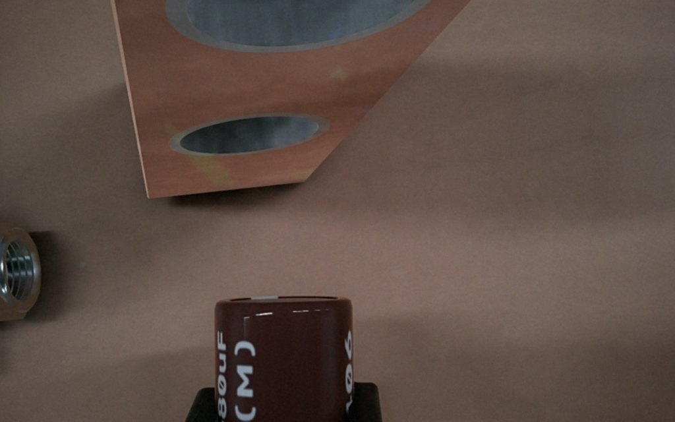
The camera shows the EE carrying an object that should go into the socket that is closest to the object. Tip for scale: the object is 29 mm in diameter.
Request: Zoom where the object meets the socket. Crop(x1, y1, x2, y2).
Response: crop(40, 2, 460, 422)
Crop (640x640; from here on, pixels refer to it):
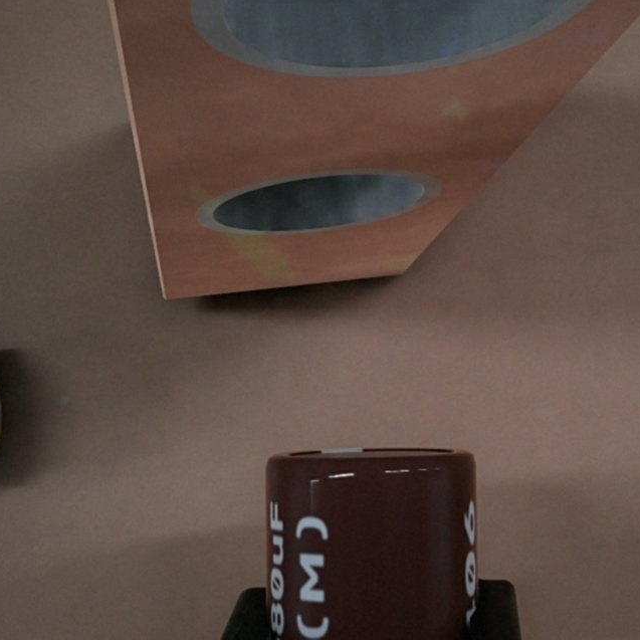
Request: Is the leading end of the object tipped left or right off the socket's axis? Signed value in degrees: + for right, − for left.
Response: 7
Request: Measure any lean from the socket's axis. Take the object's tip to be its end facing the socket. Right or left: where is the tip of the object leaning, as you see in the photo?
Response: right
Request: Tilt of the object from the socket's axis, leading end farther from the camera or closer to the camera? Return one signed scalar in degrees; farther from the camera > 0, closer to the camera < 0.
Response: -4
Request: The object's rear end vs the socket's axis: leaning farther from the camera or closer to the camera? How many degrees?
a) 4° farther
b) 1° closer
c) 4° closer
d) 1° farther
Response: a
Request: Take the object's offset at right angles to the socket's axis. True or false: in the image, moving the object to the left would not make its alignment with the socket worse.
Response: True
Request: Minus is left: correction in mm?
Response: -2.4 mm
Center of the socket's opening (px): (320, 204)
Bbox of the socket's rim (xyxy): [212, 174, 424, 230]
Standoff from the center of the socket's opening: 35.7 mm
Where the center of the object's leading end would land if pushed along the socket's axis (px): (336, 202)
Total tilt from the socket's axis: 8°
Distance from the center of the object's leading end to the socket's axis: 2.4 mm
